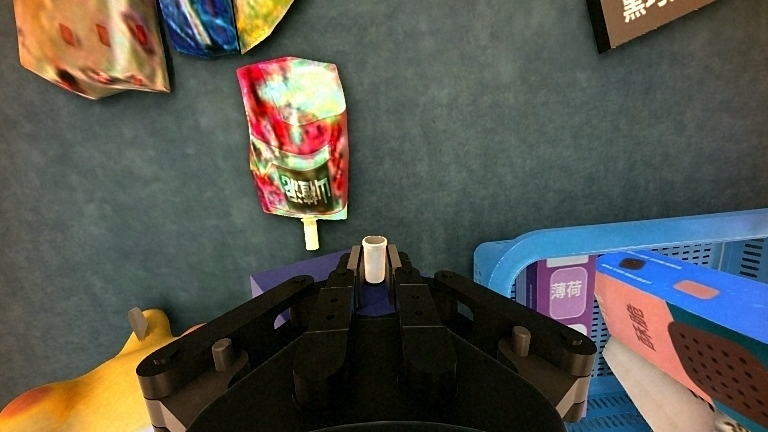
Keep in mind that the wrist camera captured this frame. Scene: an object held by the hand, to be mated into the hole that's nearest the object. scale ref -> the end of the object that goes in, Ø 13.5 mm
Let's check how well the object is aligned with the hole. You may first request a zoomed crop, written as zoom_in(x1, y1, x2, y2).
zoom_in(320, 210, 420, 310)
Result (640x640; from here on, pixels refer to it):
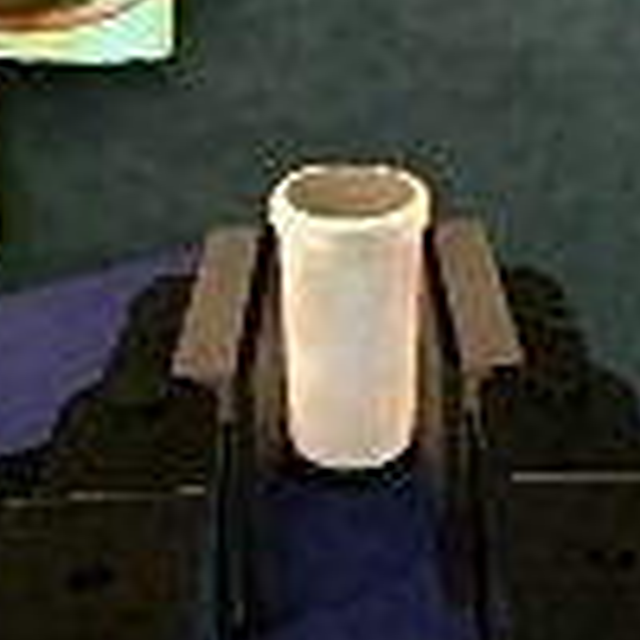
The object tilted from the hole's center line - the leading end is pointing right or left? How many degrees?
Left, 1°
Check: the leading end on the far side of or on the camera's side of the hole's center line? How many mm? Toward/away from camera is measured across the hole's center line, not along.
Camera's side, 5.4 mm
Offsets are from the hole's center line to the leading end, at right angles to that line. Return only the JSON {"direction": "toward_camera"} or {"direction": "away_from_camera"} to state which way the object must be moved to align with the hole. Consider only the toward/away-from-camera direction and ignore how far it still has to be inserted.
{"direction": "away_from_camera"}
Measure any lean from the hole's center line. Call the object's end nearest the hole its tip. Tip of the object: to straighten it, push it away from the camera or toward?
Toward
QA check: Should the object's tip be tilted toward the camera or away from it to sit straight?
The tip should be tilted 8° toward the camera.
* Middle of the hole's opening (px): x=347, y=455
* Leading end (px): x=351, y=436
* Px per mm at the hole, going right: 9.3
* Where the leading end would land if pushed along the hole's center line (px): x=352, y=478
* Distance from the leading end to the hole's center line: 5.4 mm
